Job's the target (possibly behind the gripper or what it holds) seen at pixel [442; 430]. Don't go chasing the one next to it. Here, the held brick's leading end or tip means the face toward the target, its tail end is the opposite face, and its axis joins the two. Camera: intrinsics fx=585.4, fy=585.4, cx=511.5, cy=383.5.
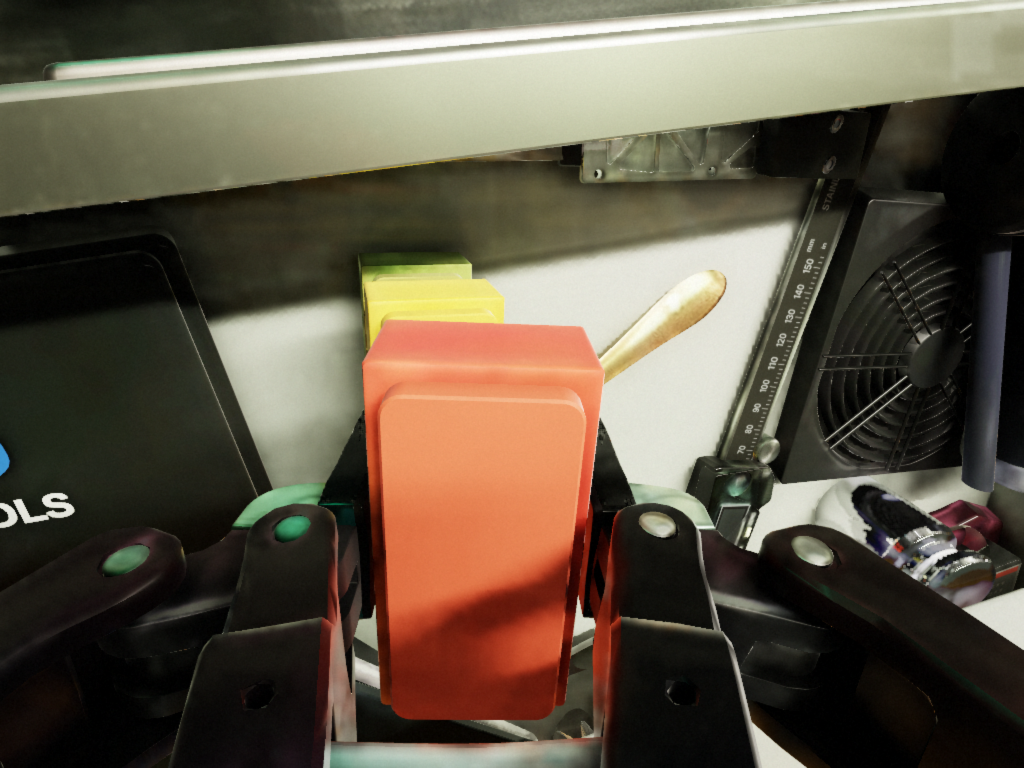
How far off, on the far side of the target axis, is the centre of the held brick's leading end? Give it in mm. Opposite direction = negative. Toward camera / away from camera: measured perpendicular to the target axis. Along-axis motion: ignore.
-7.2

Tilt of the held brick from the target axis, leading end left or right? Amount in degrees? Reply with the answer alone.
13° right

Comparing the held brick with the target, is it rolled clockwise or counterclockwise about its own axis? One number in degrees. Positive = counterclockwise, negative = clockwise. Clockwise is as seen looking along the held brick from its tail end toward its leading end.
0

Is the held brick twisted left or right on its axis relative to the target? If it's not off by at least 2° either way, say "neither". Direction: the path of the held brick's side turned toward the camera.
neither

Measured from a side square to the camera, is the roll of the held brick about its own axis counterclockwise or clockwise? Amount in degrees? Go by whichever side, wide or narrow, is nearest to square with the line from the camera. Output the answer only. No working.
0°

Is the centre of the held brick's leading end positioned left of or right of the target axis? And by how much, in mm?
3.0 mm right

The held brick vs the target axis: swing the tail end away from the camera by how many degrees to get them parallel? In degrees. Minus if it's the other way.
+4

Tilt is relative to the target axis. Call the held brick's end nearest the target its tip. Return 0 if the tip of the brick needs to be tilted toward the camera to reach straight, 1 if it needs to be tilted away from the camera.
0
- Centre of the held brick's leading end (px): (480, 489)
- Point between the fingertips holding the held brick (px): (481, 444)
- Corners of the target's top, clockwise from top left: (379, 316), (500, 312), (493, 522), (390, 536)
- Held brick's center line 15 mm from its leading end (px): (478, 543)
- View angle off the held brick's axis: 34°
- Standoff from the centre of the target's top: 38.6 mm
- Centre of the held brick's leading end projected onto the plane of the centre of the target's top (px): (445, 401)
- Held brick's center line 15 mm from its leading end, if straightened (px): (500, 541)
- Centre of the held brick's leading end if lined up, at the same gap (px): (476, 525)
